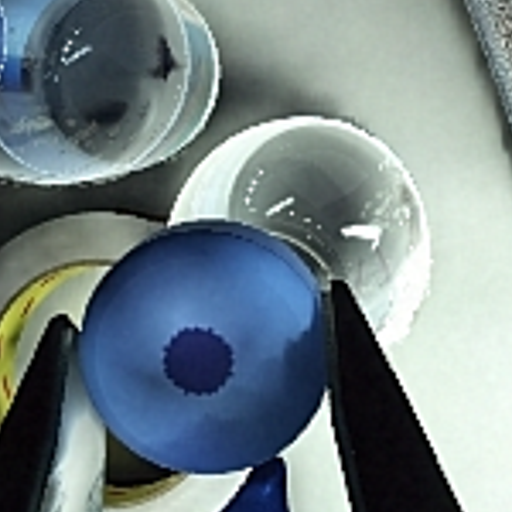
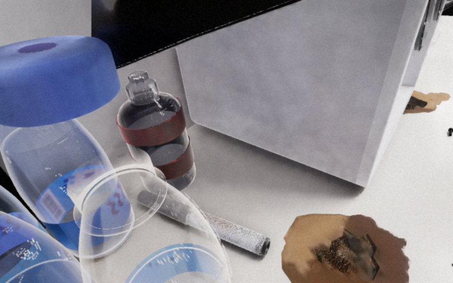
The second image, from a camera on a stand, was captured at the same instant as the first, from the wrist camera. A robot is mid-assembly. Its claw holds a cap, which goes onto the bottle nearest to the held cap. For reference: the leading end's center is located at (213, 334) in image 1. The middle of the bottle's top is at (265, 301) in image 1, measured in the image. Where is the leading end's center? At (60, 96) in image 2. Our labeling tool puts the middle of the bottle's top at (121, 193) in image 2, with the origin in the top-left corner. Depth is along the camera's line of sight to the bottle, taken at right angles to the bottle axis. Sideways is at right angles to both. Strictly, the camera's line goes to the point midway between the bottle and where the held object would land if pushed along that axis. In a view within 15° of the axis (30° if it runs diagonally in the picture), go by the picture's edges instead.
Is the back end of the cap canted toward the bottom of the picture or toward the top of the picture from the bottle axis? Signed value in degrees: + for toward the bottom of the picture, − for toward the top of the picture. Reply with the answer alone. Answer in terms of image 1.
2.0
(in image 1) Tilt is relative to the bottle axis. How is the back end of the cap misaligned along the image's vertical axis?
Tilted down
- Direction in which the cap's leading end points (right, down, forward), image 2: [0.03, 0.81, 0.59]
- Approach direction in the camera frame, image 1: [0.16, -0.17, 0.97]
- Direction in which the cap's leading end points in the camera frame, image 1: [0.10, -0.20, 0.97]
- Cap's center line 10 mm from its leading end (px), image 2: (44, 60)
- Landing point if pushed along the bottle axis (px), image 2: (112, 192)
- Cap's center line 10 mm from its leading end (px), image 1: (203, 356)
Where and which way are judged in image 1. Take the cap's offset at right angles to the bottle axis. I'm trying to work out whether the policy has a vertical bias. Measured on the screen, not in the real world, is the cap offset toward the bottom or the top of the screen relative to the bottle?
Top
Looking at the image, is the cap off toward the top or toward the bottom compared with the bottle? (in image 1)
It's off toward the top of the image.
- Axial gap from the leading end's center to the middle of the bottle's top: 38 mm
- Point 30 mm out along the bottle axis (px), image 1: (238, 343)
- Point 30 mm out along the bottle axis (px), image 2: (85, 123)
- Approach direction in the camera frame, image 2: [0.10, 0.79, 0.60]
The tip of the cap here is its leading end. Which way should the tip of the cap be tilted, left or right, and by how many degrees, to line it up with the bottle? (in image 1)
Right, 3.7 degrees
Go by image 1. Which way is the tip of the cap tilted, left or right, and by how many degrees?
Left, 3.7 degrees
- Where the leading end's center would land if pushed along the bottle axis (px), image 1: (254, 282)
